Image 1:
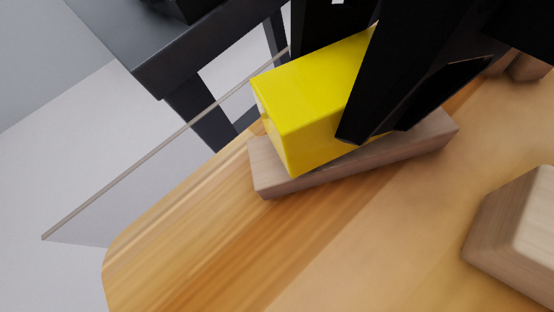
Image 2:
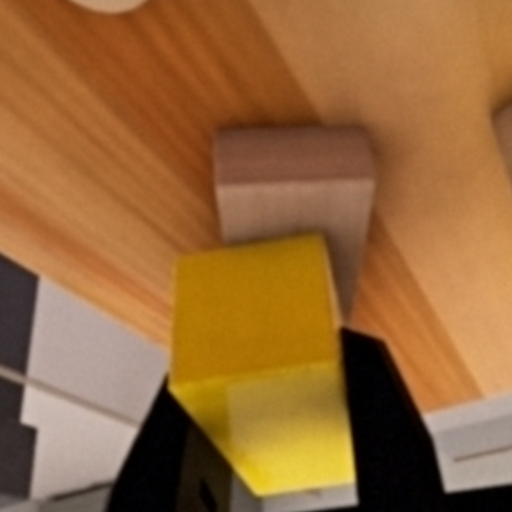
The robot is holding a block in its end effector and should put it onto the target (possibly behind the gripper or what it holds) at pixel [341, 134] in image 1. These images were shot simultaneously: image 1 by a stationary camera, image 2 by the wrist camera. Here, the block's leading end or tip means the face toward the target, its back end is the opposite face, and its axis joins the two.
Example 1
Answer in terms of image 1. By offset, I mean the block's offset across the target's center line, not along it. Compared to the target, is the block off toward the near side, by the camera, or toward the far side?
Toward the far side, 3.6 mm.
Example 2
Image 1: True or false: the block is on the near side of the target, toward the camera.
False
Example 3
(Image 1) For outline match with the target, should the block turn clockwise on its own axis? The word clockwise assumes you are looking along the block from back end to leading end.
yes
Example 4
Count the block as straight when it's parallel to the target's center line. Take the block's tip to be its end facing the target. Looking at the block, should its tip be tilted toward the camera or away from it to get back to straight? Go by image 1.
away
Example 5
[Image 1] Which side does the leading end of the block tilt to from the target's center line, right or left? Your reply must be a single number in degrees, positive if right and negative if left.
-3
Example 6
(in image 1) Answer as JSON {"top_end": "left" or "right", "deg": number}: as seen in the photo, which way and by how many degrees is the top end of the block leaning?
{"top_end": "right", "deg": 3}
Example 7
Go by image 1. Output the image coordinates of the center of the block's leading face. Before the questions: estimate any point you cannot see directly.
(338, 124)
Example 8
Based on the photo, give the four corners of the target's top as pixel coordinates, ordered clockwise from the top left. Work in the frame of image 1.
(244, 139), (421, 82), (463, 128), (253, 192)
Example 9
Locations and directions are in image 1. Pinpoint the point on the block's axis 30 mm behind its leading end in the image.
(346, 66)
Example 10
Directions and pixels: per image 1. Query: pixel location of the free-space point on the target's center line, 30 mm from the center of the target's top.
(344, 84)
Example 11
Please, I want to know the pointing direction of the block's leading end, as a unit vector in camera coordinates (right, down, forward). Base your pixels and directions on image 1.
[0.17, 0.52, 0.84]
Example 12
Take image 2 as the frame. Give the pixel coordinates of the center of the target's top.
(295, 317)
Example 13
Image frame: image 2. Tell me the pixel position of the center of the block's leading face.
(280, 327)
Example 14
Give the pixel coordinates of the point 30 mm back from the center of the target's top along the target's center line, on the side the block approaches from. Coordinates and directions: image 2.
(306, 433)
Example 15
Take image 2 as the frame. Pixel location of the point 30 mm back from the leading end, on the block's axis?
(288, 444)
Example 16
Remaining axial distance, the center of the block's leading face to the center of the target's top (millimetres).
2.9 mm
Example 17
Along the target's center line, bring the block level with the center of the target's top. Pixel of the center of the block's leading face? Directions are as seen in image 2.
(279, 317)
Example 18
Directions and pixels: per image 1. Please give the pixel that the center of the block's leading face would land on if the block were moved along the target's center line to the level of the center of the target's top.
(338, 128)
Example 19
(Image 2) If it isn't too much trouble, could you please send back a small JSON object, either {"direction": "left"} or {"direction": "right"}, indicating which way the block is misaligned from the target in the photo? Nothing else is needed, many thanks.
{"direction": "left"}
